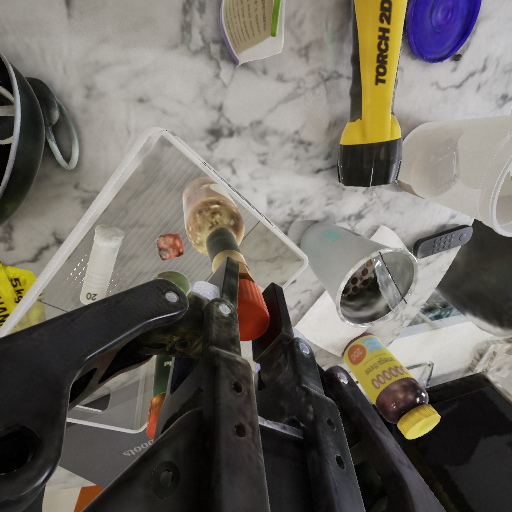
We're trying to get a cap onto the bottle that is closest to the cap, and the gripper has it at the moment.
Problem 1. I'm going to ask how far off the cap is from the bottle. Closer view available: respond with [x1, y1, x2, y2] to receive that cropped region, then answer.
[180, 250, 290, 360]
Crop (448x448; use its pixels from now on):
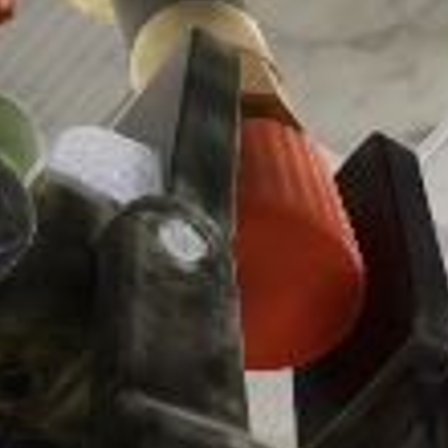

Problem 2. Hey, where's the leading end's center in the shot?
[246, 195]

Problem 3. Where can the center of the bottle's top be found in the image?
[234, 149]

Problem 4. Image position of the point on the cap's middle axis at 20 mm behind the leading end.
[258, 300]

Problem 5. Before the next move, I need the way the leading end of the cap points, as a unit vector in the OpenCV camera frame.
[-0.12, -0.42, 0.90]

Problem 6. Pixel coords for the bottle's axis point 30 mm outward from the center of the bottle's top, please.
[292, 306]

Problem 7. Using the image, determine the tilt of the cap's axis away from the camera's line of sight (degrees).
35°

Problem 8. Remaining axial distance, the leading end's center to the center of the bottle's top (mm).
7.4 mm

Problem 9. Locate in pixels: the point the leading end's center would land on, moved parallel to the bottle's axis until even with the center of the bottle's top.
[234, 162]

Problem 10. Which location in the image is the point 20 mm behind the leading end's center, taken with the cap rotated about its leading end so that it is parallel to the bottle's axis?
[285, 304]

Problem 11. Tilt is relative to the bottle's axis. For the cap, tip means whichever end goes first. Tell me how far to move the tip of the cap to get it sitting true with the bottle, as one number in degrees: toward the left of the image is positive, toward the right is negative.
8°

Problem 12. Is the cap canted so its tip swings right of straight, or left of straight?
Right

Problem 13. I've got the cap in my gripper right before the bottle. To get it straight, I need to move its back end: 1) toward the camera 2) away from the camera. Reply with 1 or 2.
2

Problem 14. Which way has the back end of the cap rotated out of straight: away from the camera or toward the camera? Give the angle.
Toward the camera, 6°

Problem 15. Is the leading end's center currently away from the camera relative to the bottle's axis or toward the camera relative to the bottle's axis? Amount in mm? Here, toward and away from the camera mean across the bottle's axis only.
away, 2.0 mm

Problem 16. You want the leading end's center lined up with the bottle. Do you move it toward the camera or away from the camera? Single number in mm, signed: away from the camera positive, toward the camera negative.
-2.0
